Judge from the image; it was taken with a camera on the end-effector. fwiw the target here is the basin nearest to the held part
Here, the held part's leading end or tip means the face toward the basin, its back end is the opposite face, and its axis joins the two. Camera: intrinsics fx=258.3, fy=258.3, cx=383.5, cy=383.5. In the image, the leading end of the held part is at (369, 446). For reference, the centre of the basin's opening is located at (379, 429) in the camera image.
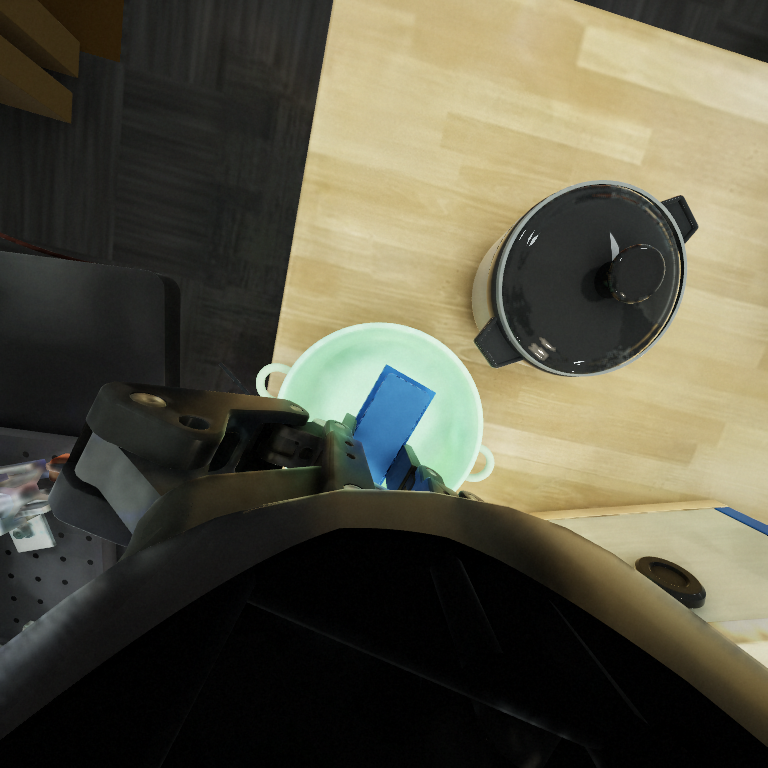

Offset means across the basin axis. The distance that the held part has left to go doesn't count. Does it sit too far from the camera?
No.
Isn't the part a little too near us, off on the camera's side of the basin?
Yes
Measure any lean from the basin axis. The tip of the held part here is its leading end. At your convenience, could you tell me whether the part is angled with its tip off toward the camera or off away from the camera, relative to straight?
Away
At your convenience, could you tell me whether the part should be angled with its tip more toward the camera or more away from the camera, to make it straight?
Toward
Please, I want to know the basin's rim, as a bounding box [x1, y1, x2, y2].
[278, 329, 477, 519]
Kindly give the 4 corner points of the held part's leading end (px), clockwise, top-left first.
(386, 363), (432, 390), (353, 523), (307, 500)
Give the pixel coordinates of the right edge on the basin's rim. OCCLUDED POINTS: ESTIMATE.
(477, 434)
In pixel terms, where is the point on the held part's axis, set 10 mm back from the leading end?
(368, 452)
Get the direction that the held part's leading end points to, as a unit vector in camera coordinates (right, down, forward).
[-0.04, -0.11, 0.99]
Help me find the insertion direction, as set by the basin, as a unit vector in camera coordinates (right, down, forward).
[-0.02, -0.16, 0.99]
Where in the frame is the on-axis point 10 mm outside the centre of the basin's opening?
(378, 434)
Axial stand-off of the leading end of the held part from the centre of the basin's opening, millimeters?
35.9 mm
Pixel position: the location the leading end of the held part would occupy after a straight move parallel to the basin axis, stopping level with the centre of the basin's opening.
(371, 427)
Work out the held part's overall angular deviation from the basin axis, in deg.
3°
